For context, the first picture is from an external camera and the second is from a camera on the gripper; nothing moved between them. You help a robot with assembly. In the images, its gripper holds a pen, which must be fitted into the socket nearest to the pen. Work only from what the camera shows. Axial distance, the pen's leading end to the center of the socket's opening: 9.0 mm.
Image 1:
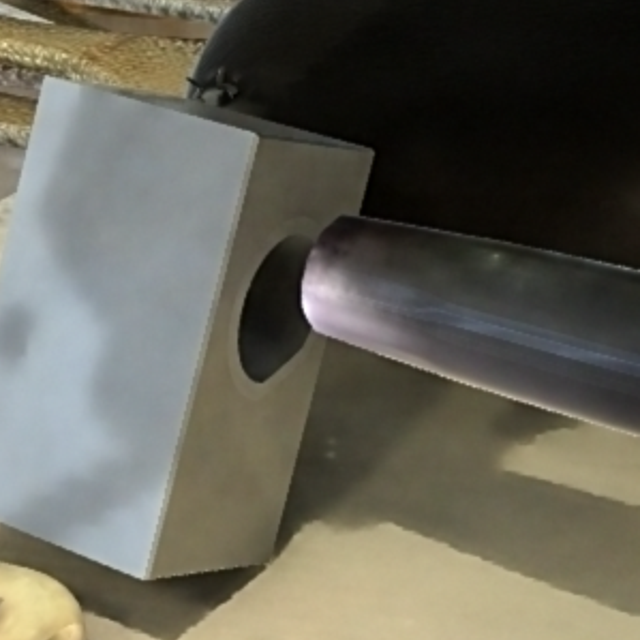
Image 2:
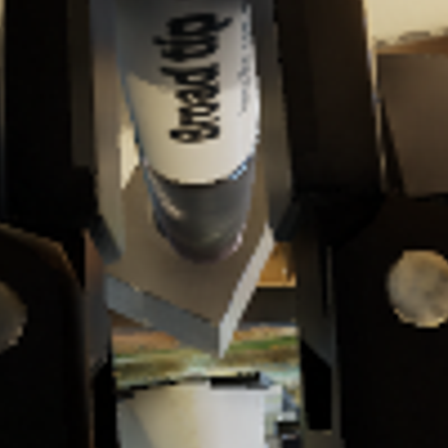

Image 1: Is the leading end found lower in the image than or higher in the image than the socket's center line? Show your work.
Leading end at (330,272), socket at (280,308)
Gap along the axis ≈ 9.0 mm
Pushed straight in, it lands at (270,253)
Its miss has a component of 49.6 px up in the image
Scale that way ≈ 7.69 px/mm
Offset = 49.6 / 7.69 = 6.4 mm
Final answer: Higher
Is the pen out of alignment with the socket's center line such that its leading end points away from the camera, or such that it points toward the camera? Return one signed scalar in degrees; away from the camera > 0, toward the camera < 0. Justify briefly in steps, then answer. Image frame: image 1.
Leading end at (330,272)
30 mm back along its center line: (547,329)
If it were straight, that would be at (546,338)
The difference has a component of 1.4 px toward the camera
At about 3.21 px/mm, that's 1.4 / 3.21 = 0.4 mm
Its rear end leans asin(0.4 / 30) = 1° that way, so its leading end points away from the camera
Final answer: 1
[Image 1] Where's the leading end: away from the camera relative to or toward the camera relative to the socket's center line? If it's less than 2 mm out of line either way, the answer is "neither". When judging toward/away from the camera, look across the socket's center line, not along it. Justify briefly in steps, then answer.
Image 1: leading end at (330,272), socket at (280,308)
Image 2: leading end at (204,228), socket at (193,201)
Let g be the gap along the axis, d the offset away from image 1's camera, and s the offset downward in image 1
s ≈ -6.4 mm
In image 1 it looks 4.6 mm out along the axis: 0.89 g + 0.46 d + 0.01 s = 4.6
In image 2 it looks 1.8 mm across the axis (right is positive): -0.8 d + 0.6 s = 1.8
Solving: g = 8.9 mm, d = -7.0 mm
Final answer: Toward
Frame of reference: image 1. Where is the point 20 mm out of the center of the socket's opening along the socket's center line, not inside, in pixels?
(414,351)
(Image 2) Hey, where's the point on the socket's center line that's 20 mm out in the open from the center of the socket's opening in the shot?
(190,165)
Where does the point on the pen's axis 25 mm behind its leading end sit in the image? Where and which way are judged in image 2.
(201,187)
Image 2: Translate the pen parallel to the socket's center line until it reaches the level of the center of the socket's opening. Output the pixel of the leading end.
(205,242)
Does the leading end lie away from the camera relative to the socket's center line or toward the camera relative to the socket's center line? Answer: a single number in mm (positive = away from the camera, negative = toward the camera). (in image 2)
-9.5
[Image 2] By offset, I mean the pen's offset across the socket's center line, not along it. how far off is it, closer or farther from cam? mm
closer, 9.5 mm
